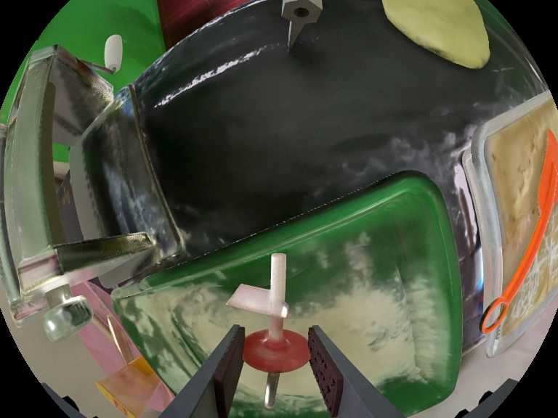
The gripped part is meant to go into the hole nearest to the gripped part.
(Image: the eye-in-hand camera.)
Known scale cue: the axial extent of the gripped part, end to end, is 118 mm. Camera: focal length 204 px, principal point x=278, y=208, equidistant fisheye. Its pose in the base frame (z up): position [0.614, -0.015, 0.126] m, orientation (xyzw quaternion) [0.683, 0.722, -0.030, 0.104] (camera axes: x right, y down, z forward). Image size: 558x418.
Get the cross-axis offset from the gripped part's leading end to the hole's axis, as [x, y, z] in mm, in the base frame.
[0.0, 5.9, -0.8]
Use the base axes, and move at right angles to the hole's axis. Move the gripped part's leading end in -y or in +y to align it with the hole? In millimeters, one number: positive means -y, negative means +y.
-5.9
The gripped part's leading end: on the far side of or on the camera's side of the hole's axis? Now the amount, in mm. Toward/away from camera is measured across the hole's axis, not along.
0.0 mm
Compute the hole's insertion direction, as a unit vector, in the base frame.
[-1.00, 0.01, 0.00]
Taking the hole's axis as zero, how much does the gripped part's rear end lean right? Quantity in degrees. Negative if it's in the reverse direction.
0
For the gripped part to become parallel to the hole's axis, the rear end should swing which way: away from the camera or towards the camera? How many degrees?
Away, 1 degree
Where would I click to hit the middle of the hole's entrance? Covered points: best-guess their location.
x=301, y=12
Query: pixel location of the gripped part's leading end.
x=278, y=254
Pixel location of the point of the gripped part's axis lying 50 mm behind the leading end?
x=274, y=341
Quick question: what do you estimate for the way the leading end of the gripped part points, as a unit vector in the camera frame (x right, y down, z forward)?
[0.05, -1.00, -0.09]
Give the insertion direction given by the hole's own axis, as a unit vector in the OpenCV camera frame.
[0.05, -0.99, -0.11]
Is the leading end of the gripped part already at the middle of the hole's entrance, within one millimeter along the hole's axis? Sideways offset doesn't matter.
No
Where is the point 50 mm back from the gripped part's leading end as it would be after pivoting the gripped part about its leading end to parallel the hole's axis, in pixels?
x=274, y=340
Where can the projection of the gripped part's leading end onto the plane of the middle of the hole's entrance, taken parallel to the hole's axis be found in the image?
x=290, y=12
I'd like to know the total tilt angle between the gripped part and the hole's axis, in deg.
1 degree
